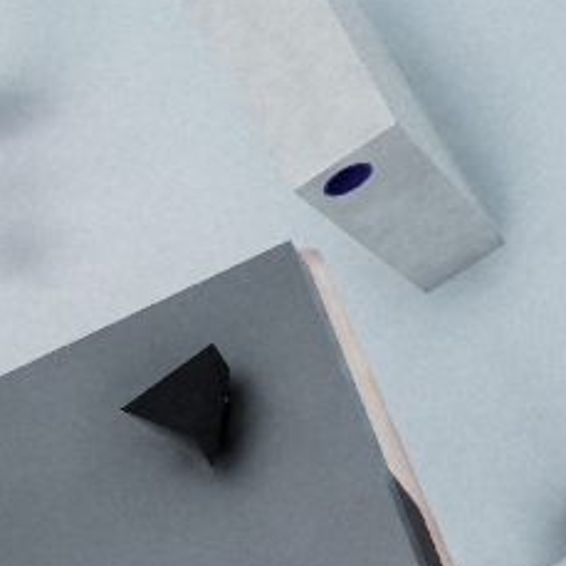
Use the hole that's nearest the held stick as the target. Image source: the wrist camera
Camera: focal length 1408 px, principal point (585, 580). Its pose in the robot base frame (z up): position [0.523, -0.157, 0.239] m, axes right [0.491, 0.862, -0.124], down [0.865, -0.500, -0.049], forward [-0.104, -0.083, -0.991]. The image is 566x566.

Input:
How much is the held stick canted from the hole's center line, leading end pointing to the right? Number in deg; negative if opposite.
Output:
+5
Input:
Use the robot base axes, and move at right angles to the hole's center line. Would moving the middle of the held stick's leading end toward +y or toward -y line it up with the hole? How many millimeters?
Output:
+y, 8.8 mm
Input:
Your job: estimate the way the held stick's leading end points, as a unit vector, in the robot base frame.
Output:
[-0.99, 0.08, -0.12]
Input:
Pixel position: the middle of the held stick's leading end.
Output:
(302, 256)
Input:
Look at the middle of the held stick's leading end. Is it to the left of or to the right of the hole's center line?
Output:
left
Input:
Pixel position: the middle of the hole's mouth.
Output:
(348, 179)
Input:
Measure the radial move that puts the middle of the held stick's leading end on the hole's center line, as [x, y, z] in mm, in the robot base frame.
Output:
[0.0, 8.8, -3.3]
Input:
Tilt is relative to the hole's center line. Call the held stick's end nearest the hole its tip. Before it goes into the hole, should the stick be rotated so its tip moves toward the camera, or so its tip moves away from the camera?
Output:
It should be rotated so its tip moves toward the camera.
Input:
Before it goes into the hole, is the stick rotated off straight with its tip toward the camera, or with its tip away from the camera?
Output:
It's rotated with its tip away from the camera.
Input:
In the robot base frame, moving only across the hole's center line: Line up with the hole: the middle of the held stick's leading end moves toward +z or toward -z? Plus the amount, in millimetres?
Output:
-z, 3.3 mm
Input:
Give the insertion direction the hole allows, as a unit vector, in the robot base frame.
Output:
[-1.00, 0.00, 0.00]
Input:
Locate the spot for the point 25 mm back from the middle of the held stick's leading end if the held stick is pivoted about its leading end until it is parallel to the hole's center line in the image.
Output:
(404, 437)
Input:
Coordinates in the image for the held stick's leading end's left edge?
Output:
(286, 263)
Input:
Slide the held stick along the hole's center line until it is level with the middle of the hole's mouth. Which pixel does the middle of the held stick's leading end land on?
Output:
(276, 209)
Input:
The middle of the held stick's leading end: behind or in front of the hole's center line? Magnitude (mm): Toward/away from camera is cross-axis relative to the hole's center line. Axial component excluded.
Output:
in front, 2.2 mm
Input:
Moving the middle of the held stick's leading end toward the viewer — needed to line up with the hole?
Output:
no
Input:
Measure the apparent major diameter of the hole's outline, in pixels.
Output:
46 px
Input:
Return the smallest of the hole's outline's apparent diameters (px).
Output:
20 px
